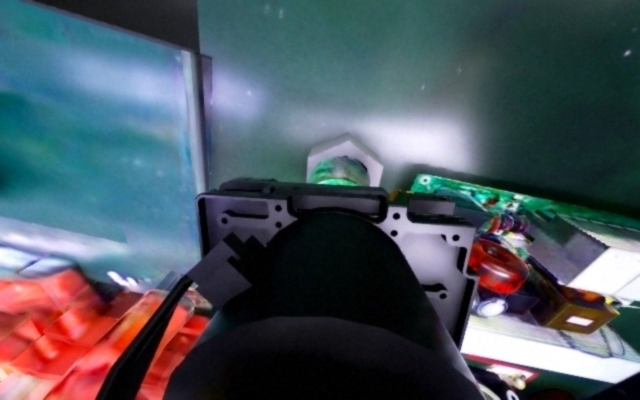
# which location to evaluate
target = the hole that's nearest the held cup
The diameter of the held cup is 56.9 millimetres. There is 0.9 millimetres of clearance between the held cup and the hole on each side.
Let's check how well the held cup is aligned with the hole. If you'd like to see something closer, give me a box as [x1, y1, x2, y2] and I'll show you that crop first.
[290, 110, 400, 220]
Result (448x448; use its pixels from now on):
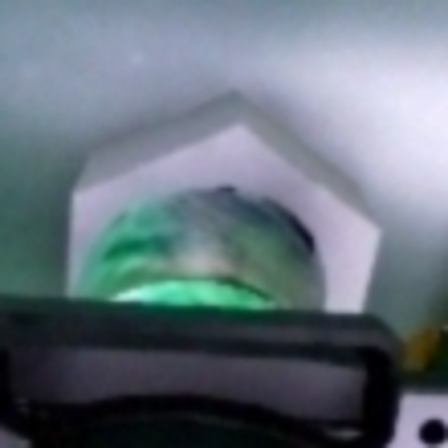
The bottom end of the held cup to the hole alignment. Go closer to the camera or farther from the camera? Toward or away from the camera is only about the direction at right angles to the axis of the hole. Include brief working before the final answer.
Leading end at (197, 304), hole at (213, 295)
Gap along the axis ≈ 25.2 mm
Pushed straight in, it lands at (198, 265)
Its miss has a component of 29.9 px closer to the camera
Scale that way ≈ 3.55 px/mm
Offset = 29.9 / 3.55 = 8.4 mm
So: farther
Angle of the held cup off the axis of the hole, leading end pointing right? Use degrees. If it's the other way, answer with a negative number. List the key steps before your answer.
Leading end at (197, 304)
10 mm back along its center line: (196, 323)
If it were straight, that would be at (197, 322)
The difference has a component of 0.8 px left
At about 4.48 px/mm, that's 0.8 / 4.48 = 0.2 mm
Its back end leans asin(0.2 / 10) = 1° that way, so its leading end points right
So: 1
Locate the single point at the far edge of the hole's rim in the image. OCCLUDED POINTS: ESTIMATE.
(212, 392)
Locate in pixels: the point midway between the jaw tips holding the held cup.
(190, 405)
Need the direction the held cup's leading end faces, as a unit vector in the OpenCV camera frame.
[0.11, -0.48, 0.87]
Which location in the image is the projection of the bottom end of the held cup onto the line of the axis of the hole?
(214, 337)
